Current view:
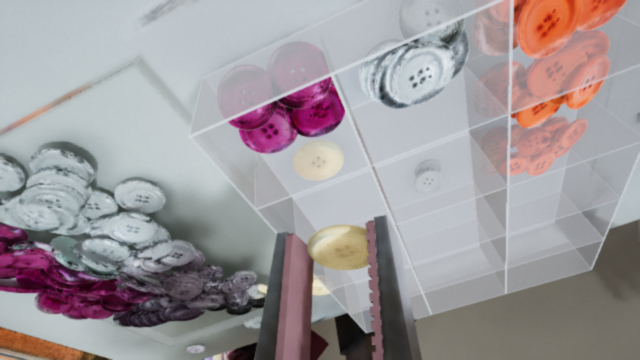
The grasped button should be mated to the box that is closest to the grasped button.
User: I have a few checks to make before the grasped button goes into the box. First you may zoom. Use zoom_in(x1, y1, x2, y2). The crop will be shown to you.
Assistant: zoom_in(180, 30, 510, 360)
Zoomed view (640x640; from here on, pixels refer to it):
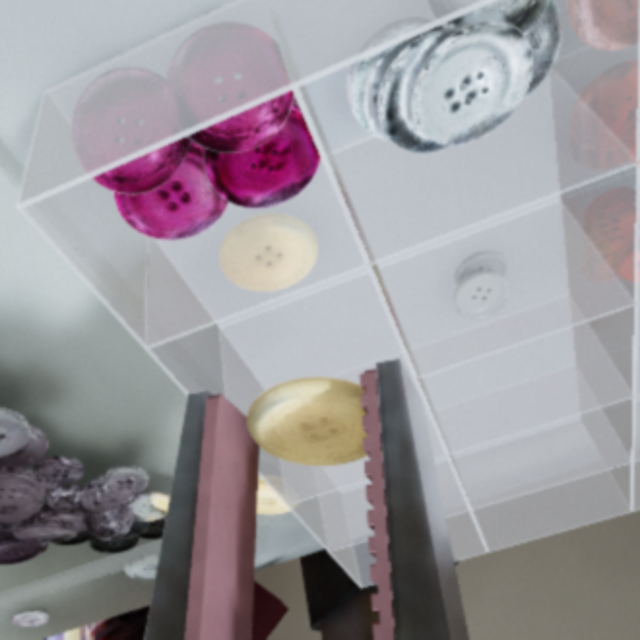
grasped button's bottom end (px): [318, 417]
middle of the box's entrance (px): [290, 364]
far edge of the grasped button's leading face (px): [325, 454]
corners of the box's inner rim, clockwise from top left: [149, 348], [367, 266], [414, 378], [231, 440]
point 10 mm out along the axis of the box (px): [296, 396]
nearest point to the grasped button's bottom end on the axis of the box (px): [308, 459]
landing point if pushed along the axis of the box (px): [298, 320]

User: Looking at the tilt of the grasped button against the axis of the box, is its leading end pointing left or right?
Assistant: right

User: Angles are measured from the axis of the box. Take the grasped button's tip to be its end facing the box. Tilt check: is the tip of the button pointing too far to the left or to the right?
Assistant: right

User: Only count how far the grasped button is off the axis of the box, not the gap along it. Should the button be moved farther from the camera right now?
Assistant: Yes

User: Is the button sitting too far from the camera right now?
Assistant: No
